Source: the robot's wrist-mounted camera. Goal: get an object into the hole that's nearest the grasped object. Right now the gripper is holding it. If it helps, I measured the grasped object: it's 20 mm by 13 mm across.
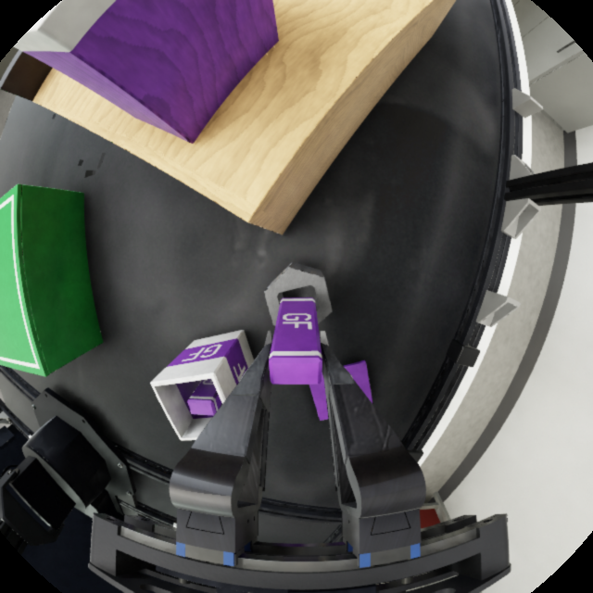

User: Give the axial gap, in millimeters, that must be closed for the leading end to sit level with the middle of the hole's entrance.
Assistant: Unclear when looking along the axis: probably 0 to 16 mm. A side view would help.

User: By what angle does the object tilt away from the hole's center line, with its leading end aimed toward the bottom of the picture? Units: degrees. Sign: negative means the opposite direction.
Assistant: -9
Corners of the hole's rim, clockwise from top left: [276, 293], [313, 284], [320, 310], [283, 319]

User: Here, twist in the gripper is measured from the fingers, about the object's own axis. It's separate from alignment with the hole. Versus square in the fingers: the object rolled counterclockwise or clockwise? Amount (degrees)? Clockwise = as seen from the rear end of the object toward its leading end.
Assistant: 1° clockwise

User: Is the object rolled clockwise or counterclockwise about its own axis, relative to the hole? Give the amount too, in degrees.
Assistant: 13° clockwise
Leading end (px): [297, 307]
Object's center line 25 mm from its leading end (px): [297, 326]
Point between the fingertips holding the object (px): [296, 354]
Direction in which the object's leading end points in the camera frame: [0.02, -0.36, 0.93]
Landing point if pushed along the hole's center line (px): [298, 302]
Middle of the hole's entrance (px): [298, 302]
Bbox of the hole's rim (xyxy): [276, 284, 320, 319]
